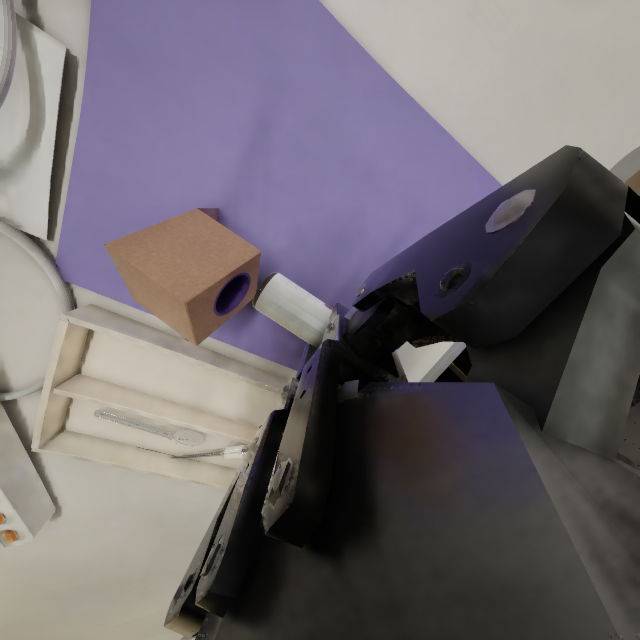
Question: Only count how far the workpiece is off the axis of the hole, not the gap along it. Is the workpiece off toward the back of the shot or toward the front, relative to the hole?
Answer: Toward the front
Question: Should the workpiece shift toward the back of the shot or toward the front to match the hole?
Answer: Toward the back
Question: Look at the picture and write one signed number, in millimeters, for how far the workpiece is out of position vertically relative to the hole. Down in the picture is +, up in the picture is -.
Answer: -12.8 mm
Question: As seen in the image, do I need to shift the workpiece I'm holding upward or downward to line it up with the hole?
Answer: downward
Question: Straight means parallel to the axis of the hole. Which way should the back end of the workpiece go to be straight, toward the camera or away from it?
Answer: Toward the camera, by 8°.
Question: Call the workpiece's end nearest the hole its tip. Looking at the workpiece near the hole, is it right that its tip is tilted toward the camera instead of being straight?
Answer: Yes
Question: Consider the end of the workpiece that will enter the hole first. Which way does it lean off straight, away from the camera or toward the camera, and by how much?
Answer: Toward the camera, 8°
